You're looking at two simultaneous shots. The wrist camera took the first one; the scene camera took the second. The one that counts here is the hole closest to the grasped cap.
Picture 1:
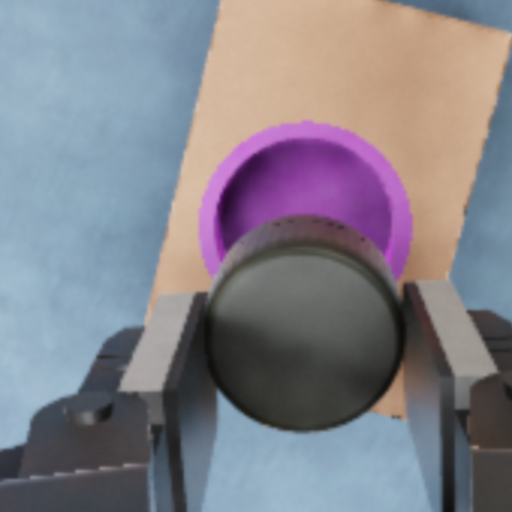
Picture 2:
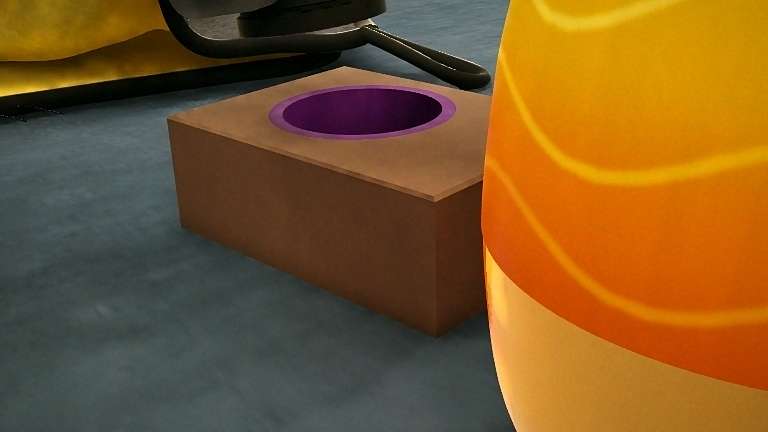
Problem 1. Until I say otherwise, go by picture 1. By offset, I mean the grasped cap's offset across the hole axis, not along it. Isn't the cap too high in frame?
No
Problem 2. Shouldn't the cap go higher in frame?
Yes
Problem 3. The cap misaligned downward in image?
Yes
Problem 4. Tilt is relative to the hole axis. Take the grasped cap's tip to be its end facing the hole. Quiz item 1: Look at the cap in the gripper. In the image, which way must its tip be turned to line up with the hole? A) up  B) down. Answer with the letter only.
B
